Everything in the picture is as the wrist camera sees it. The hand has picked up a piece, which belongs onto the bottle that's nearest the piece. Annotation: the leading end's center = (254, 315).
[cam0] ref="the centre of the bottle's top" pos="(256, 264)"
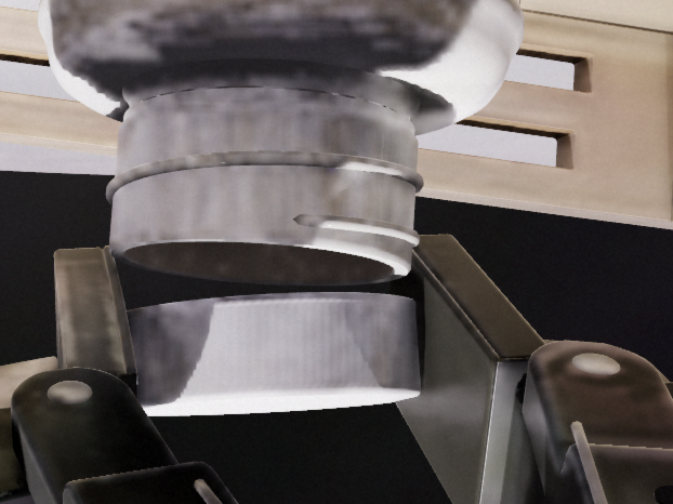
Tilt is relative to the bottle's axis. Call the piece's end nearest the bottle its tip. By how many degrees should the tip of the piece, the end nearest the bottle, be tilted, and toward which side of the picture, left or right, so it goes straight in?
8° to the right

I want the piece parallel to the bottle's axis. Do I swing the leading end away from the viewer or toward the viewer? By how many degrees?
1 degree toward

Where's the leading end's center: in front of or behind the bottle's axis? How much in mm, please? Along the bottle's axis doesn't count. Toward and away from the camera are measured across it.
13 mm behind

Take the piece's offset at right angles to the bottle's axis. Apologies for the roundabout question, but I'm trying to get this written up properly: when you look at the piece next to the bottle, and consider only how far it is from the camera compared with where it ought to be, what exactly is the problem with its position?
It's too far from the camera

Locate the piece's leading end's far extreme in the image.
(253, 331)

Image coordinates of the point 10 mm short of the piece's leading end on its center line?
(259, 394)

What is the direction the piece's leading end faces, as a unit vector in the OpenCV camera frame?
[-0.04, -0.99, 0.14]

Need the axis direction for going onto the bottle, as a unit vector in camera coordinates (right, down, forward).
[0.09, -0.99, 0.11]

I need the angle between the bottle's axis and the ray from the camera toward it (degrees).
82

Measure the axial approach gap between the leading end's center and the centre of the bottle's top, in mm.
5

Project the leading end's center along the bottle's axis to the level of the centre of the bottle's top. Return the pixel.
(256, 279)
